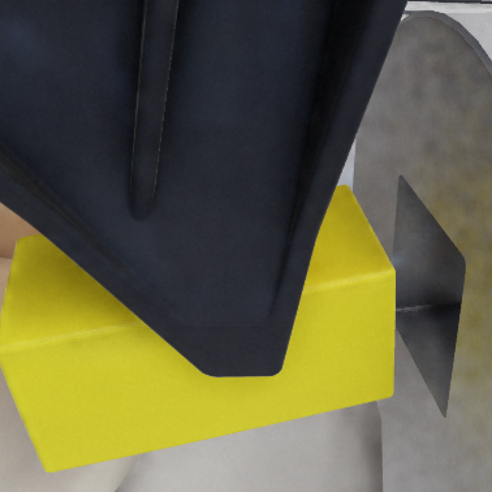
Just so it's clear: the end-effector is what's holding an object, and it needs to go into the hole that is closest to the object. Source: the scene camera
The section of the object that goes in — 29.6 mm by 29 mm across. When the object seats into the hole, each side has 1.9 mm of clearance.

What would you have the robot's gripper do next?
Swing the object's back end 4° up in the image and 2° towards the camera, pivoting on its leading end. Twist it 4° counterclockwise, as seen from its back end. Shift the object 2 mm down in the image and 3 mm towards the camera. Then guide it straight in.
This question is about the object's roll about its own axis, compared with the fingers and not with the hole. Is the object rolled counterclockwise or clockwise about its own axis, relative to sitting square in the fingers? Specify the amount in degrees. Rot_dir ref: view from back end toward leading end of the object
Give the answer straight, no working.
Clockwise, 5°
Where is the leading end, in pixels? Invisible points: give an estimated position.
x=371, y=287
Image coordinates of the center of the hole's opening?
x=421, y=290
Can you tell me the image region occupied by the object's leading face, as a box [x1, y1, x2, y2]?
[348, 181, 397, 399]
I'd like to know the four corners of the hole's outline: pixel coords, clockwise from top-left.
x=399, y=171, x=467, y=261, x=445, y=422, x=388, y=311
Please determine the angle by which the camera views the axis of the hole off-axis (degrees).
71°
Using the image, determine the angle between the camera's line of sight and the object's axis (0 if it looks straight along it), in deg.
77°
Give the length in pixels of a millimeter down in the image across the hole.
5.5
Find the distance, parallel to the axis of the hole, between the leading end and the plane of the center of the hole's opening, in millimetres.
8 mm
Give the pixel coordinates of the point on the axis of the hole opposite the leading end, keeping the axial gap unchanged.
x=376, y=295
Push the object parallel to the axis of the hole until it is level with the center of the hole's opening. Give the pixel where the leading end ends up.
x=415, y=282
